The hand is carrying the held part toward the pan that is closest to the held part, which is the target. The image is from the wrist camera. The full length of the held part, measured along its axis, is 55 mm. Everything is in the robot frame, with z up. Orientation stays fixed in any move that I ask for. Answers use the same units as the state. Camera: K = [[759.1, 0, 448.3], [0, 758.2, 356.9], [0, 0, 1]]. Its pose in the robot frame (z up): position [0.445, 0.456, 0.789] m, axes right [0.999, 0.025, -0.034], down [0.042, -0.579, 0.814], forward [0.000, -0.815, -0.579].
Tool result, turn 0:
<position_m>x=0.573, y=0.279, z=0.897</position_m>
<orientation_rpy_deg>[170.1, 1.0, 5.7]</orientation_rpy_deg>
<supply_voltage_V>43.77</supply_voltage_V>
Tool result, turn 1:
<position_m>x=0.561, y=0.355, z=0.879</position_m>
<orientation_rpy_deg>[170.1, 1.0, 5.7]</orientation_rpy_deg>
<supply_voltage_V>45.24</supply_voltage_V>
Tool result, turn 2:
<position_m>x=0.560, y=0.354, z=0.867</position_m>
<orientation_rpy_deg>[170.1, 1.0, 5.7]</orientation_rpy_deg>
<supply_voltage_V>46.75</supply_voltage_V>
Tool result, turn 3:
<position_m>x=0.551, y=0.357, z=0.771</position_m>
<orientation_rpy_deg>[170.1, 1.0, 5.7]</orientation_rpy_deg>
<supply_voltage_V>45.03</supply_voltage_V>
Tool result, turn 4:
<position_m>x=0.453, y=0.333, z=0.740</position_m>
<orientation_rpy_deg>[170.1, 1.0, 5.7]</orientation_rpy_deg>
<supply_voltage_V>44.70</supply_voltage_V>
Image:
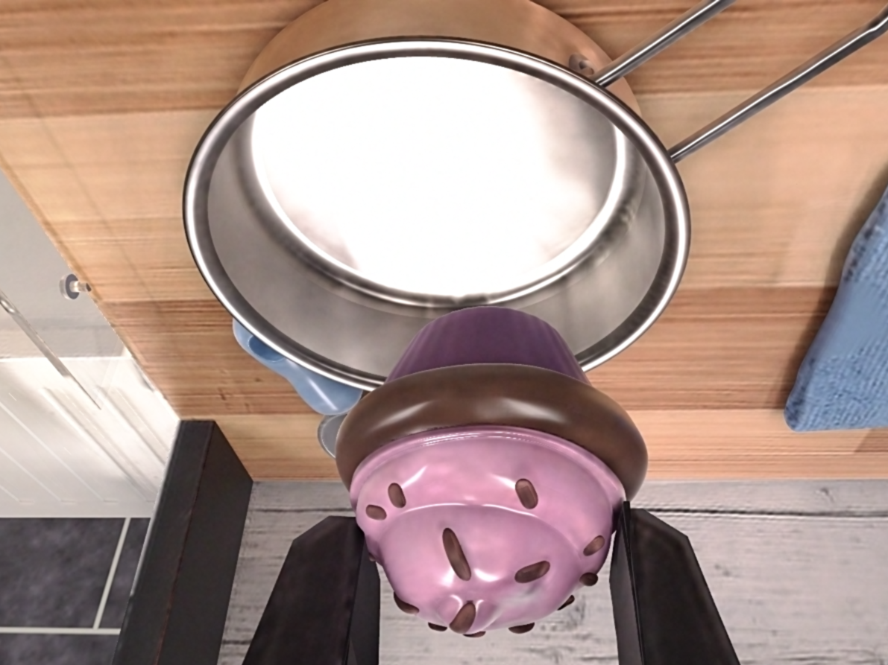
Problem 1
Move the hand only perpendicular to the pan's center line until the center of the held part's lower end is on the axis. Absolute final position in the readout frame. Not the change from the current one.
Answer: x=0.441, y=0.338, z=0.740

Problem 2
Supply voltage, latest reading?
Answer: 44.70 V

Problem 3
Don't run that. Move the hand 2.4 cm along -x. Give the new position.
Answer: x=0.429, y=0.333, z=0.740

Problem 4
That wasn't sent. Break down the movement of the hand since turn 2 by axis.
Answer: x=-0.107, y=-0.021, z=-0.127

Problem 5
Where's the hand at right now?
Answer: x=0.453, y=0.333, z=0.740
